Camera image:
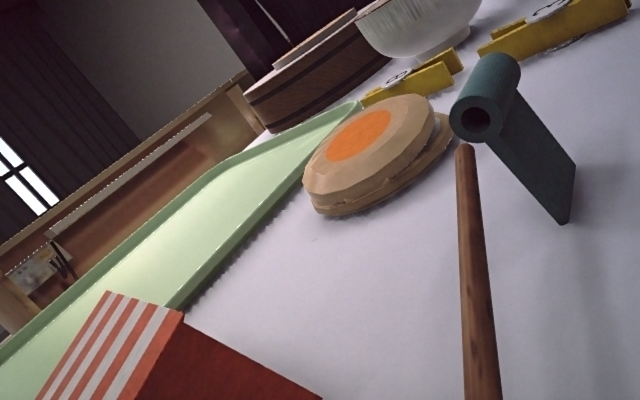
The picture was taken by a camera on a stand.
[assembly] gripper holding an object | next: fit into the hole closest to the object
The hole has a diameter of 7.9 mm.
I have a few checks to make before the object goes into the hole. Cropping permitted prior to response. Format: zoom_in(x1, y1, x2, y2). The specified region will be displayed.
zoom_in(370, 80, 530, 240)
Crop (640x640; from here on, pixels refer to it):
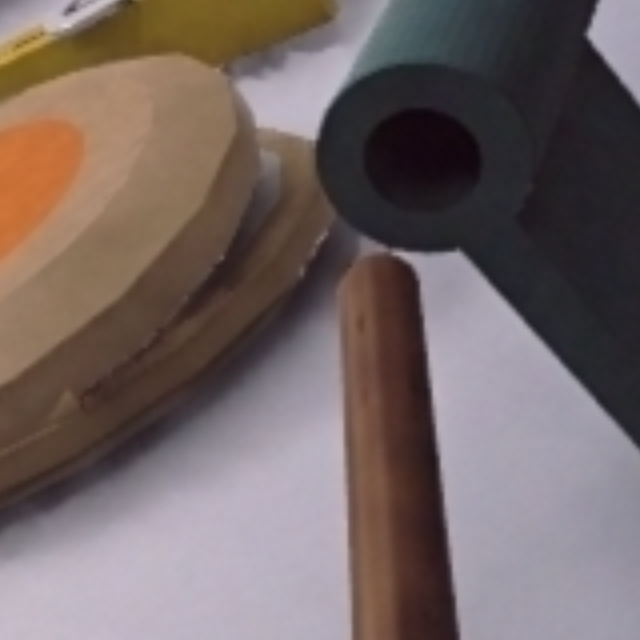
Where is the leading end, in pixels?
x=378, y=280
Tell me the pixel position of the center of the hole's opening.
x=421, y=161
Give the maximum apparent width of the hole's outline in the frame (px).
120
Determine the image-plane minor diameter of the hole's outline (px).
104
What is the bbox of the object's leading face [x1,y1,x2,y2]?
[338, 246, 418, 312]
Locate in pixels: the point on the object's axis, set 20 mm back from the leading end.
x=392, y=461
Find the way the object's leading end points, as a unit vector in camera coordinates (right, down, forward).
[0.19, -0.61, 0.77]
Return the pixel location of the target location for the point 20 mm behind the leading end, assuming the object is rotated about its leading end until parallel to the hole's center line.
x=302, y=448
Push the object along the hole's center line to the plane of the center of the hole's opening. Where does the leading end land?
x=407, y=215
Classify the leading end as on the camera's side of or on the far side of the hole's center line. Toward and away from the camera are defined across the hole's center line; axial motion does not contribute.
far side
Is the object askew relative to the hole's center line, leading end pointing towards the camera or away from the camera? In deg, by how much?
3° away
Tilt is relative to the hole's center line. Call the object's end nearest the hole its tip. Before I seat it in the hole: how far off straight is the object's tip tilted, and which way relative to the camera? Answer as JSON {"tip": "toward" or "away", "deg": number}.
{"tip": "away", "deg": 3}
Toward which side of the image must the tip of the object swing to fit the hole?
Right
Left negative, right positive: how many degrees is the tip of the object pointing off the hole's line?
-14°
